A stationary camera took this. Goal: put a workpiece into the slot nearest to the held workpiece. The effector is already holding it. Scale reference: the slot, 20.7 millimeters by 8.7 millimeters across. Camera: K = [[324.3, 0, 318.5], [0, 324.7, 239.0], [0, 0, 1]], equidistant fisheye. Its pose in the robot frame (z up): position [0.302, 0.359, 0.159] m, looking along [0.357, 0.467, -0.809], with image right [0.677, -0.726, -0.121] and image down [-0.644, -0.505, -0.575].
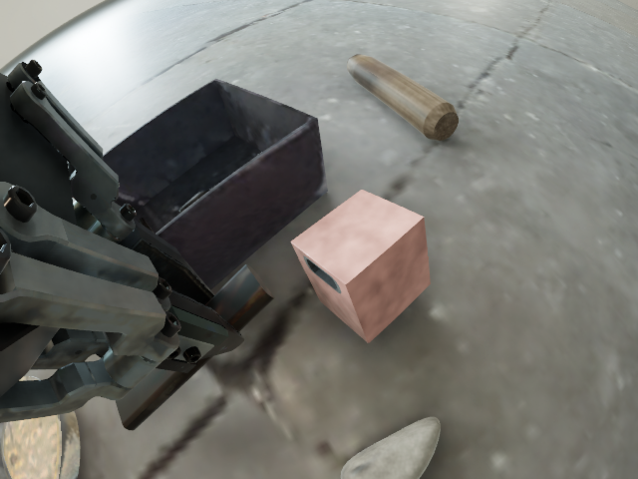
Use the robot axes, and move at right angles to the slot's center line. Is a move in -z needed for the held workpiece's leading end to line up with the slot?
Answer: Yes
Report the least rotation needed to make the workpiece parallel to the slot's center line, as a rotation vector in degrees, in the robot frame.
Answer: [2, 15, 2]
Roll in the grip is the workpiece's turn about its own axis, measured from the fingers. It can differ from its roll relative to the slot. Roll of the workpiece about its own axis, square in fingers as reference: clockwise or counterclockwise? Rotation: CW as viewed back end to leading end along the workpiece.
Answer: Counterclockwise
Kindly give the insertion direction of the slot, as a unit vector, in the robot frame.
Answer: [0.99, -0.12, 0.00]
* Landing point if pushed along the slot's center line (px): [301, 249]
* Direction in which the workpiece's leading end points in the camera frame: [0.72, -0.69, 0.06]
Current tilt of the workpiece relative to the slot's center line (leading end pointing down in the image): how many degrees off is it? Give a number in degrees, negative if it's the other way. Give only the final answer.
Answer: -6
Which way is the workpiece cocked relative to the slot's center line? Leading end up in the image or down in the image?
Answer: Up
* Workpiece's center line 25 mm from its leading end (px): [218, 320]
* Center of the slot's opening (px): [321, 274]
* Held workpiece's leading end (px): [260, 280]
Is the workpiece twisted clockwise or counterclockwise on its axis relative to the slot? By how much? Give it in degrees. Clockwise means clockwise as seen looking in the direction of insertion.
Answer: Clockwise, 10 deg
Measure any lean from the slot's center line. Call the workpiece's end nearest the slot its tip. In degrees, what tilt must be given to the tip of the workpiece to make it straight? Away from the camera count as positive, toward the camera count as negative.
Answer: +14°
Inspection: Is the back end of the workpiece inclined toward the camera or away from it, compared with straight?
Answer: The back end is inclined 14° away from the camera.
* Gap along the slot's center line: 0.0218 m
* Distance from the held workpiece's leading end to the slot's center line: 0.0136 m
